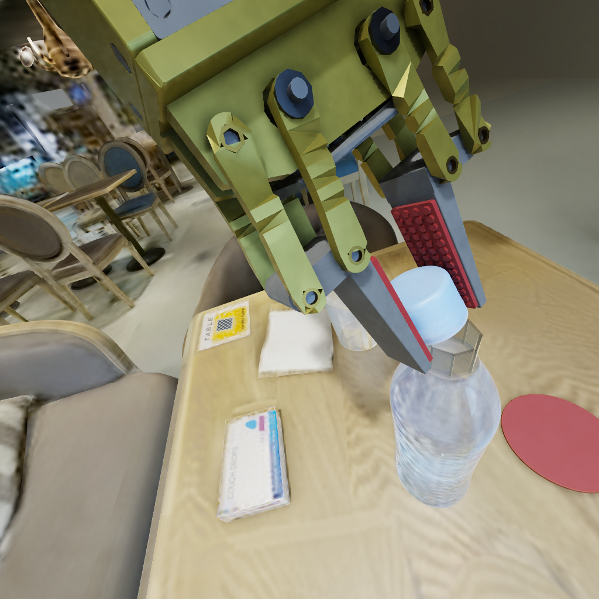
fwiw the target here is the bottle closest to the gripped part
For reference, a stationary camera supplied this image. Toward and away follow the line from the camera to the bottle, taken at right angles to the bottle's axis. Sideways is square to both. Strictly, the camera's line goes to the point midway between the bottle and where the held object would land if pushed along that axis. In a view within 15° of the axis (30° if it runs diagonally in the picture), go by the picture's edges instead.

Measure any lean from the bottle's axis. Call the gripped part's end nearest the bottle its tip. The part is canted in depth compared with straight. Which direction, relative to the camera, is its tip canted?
Toward the camera
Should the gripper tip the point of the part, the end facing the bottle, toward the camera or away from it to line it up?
Away from it
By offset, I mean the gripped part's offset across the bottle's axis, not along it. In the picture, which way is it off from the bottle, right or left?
left
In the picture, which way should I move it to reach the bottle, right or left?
right
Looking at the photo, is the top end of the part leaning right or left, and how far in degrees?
Left, 24°
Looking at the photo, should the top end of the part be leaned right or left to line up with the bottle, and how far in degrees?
Right, 24°
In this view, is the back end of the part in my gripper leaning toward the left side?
Yes
